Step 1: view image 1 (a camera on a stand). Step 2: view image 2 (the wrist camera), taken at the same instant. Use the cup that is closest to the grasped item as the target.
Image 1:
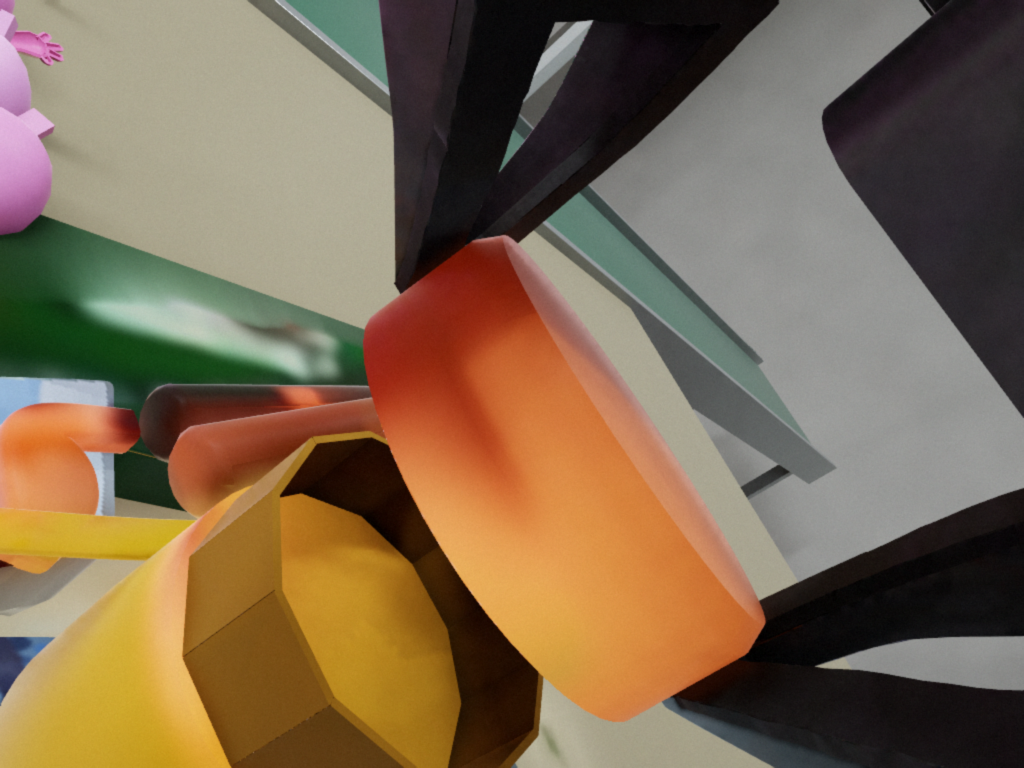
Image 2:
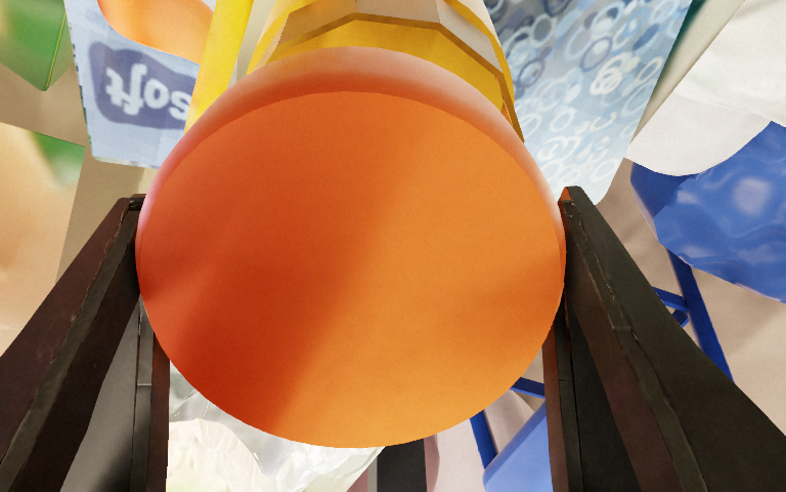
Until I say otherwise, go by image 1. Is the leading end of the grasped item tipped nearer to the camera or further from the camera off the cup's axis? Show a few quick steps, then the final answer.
If it were straight, the grasped item would be seen about 64° from end-on
It's seen about 74° from end-on
Its back end leans 74 - 64 = 10° further from the camera, so its leading end points nearer to the camera
Answer: Nearer

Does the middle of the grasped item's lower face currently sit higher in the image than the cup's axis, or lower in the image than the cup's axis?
Higher

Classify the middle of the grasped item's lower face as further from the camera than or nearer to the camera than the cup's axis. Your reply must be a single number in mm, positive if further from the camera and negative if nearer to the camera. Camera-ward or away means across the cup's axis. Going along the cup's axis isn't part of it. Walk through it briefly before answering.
Image 1: leading end at (508, 499), cup at (426, 586)
Image 2: leading end at (356, 232), cup at (379, 158)
Let g be the gap along the axis, d the offset away from image 1's camera, and s the offset downward in image 1
s ≈ -4.3 mm
In image 1 it looks 17.5 mm out along the axis: 0.82 g + 0.57 d + 0.01 s = 17.5
In image 2 it looks 14.2 mm out along the axis: 0.49 g - 0.87 d + 0.01 s = 14.2
Solving: g = 23.6 mm, d = -3.1 mm
Answer: -3.1
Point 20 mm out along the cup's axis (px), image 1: (514, 528)
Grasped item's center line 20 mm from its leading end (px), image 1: (616, 430)
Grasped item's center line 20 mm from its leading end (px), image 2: (354, 287)
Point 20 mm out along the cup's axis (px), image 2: (379, 210)
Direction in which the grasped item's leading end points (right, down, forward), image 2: [-0.04, -0.47, 0.88]
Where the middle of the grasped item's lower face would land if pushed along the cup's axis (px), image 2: (359, 170)
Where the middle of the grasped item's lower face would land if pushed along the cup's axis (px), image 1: (403, 570)
